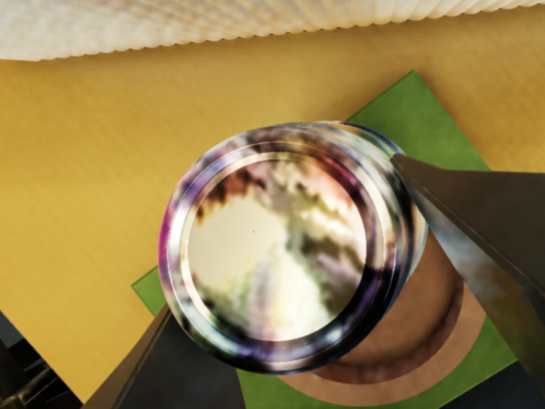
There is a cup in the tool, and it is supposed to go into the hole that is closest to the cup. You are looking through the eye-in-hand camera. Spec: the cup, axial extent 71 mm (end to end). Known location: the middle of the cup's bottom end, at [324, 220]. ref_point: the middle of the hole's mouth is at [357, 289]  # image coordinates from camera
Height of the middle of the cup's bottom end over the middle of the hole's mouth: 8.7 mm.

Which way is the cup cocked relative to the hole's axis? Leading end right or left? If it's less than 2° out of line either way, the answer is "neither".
right
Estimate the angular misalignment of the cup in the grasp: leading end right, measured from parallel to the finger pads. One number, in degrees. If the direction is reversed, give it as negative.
2
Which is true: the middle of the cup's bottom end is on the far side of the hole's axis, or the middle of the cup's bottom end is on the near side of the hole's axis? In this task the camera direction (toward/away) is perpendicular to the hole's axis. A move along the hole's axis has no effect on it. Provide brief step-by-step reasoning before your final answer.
Leading end at [324, 220], hole at [357, 289]
Gap along the axis ≈ 8.7 mm
Pushed straight in, it lands at [326, 214]
Its miss has a component of 66.2 px to the near side
Scale that way ≈ 2.83 px/mm
Offset = 66.2 / 2.83 = 23.4 mm
=> near side
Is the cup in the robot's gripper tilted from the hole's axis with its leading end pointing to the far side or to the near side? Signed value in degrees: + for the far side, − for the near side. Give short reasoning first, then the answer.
Leading end at [324, 220]
50 mm back along its center line: [291, 236]
If it were straight, that would be at [305, 266]
The difference has a component of 26.3 px to the near side
At about 4.2 px/mm, that's 26.3 / 4.2 = 6.3 mm
Its tail end leans asin(6.3 / 50) = 7° that way, so its leading end points to the far side
=> 7
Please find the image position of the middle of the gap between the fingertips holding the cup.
[304, 235]
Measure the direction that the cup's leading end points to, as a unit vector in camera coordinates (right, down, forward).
[0.21, 0.02, 0.98]
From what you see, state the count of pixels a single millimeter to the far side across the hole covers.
2.8
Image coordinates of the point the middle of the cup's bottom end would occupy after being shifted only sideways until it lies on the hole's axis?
[356, 298]
